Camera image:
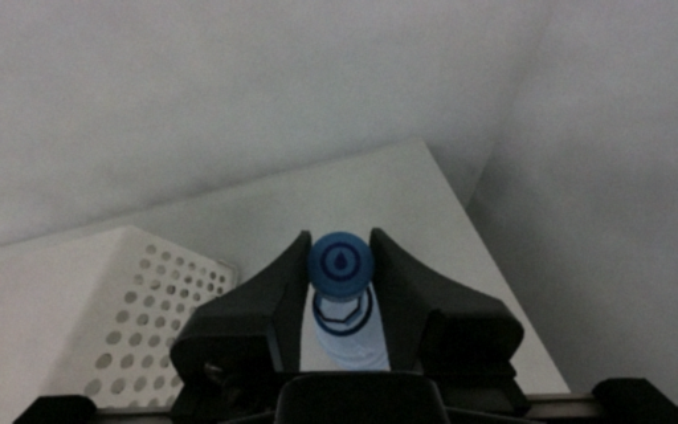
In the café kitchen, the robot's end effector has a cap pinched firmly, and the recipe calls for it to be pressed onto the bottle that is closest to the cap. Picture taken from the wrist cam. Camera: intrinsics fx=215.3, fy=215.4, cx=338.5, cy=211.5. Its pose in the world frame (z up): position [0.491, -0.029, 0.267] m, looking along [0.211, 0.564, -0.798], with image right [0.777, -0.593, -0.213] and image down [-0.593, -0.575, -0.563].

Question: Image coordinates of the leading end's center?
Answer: (340, 269)
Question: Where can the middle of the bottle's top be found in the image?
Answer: (336, 295)
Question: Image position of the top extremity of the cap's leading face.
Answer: (340, 240)
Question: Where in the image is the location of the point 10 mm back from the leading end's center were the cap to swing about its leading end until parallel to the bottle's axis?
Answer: (335, 262)
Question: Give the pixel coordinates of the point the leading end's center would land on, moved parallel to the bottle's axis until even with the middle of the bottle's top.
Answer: (342, 272)
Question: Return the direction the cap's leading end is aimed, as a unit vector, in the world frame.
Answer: [-0.14, 0.19, -0.97]
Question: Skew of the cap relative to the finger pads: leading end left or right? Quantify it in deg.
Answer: Right, 1 deg
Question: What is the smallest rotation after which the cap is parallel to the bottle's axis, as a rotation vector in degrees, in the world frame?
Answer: [-11, -8, 0]
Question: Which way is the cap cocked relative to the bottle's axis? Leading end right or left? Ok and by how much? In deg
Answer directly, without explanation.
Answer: Left, 13 deg
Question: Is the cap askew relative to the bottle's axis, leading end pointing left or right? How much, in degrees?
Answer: Left, 13 deg
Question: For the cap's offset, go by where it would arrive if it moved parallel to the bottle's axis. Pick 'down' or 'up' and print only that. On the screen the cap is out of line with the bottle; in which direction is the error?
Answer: up
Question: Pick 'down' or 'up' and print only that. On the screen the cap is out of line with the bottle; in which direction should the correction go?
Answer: down
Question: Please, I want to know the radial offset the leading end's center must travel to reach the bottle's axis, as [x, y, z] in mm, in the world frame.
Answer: [-8.8, -7.2, 0.0]
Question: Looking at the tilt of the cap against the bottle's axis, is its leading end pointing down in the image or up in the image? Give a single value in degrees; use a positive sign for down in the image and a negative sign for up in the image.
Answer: -4
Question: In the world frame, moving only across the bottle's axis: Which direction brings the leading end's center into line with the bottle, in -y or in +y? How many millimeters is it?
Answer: -y, 7 mm
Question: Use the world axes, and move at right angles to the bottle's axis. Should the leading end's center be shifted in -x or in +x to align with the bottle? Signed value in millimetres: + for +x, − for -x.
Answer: -9
